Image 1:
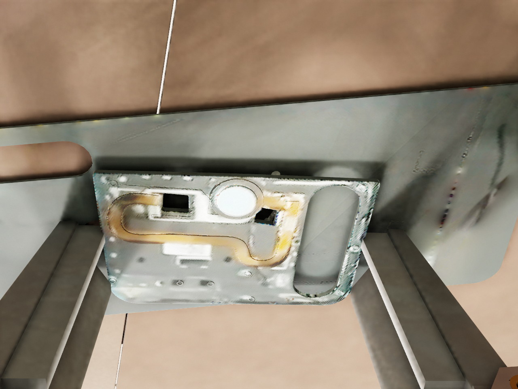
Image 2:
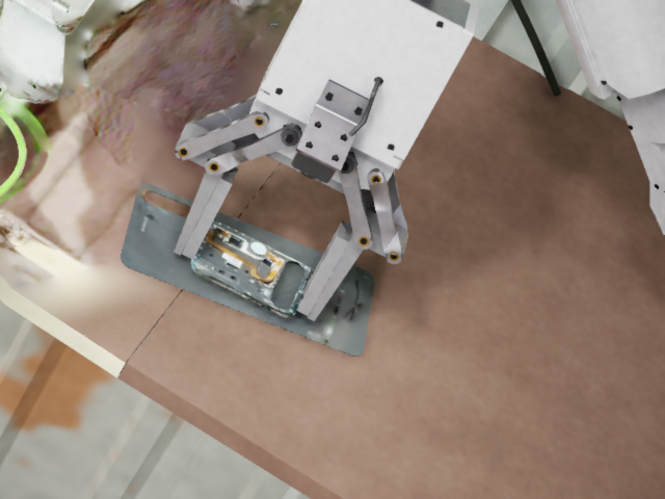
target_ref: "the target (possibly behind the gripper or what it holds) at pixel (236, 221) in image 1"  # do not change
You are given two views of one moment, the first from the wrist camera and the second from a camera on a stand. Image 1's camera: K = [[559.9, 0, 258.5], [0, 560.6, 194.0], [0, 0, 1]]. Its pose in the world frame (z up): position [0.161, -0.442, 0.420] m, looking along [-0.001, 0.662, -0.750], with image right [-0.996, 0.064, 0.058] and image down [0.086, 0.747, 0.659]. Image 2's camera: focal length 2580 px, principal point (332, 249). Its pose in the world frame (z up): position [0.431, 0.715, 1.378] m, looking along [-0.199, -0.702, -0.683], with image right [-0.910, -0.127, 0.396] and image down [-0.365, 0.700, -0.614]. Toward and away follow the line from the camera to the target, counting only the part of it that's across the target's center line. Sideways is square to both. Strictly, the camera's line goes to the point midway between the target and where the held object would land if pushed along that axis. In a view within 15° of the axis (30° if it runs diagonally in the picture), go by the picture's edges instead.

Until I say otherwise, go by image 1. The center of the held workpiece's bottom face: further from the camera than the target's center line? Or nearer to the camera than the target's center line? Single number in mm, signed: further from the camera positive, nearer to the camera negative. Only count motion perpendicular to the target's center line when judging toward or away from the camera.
4.4
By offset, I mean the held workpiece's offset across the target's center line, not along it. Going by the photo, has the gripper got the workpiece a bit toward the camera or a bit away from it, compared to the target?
A bit away from the camera, 4.4 mm.
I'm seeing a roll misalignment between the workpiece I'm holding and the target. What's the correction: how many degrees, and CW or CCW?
8° CCW
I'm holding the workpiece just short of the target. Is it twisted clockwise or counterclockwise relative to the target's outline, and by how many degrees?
Clockwise, 8 degrees.
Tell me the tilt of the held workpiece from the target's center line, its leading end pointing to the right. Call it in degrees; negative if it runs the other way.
1
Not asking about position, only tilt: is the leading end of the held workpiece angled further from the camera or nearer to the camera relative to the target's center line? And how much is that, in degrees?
further, 1°
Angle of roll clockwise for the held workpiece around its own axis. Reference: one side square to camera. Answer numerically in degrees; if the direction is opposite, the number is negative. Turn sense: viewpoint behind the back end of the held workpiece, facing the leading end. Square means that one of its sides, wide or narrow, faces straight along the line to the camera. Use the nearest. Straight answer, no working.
3
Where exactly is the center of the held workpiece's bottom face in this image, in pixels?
(235, 243)
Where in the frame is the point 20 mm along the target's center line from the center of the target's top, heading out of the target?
(238, 279)
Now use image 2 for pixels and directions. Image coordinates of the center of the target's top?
(250, 269)
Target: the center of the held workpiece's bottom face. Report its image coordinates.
(250, 269)
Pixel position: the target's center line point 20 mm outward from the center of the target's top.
(263, 248)
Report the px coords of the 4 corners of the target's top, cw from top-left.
(140, 179), (376, 274), (362, 359), (117, 263)
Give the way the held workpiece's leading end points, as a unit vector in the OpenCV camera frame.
[-0.39, 0.64, 0.67]
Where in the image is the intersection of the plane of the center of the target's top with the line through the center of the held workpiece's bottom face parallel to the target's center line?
(248, 273)
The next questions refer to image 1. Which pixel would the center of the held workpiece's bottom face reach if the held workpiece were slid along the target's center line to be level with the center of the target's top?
(234, 233)
